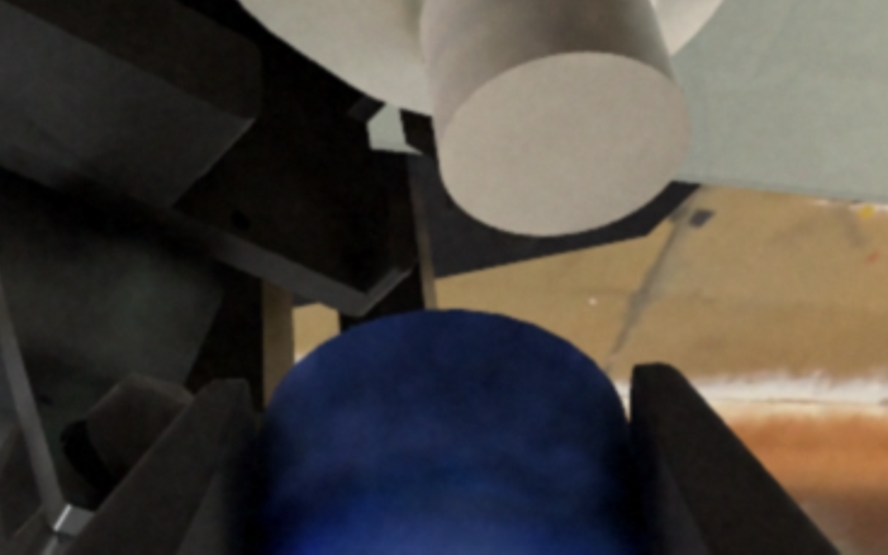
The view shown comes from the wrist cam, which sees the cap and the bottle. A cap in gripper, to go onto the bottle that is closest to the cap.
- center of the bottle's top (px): (566, 149)
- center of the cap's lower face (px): (444, 451)
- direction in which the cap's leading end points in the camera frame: [-0.04, -0.51, 0.86]
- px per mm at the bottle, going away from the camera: 7.4
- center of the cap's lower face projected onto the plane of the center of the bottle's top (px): (407, 156)
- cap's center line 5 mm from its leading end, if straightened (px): (452, 509)
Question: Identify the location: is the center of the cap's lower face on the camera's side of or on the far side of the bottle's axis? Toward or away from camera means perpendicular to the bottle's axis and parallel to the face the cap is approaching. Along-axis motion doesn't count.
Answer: camera's side
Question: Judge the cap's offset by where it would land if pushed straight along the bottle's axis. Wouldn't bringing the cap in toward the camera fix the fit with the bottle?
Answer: No
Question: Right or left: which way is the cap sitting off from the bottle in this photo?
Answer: left
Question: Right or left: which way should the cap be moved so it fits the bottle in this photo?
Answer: right
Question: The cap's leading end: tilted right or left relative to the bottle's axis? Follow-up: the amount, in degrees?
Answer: right, 4 degrees
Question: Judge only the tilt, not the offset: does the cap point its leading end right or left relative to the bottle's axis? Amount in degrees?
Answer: right, 4 degrees
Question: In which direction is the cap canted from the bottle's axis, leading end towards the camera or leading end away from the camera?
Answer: away
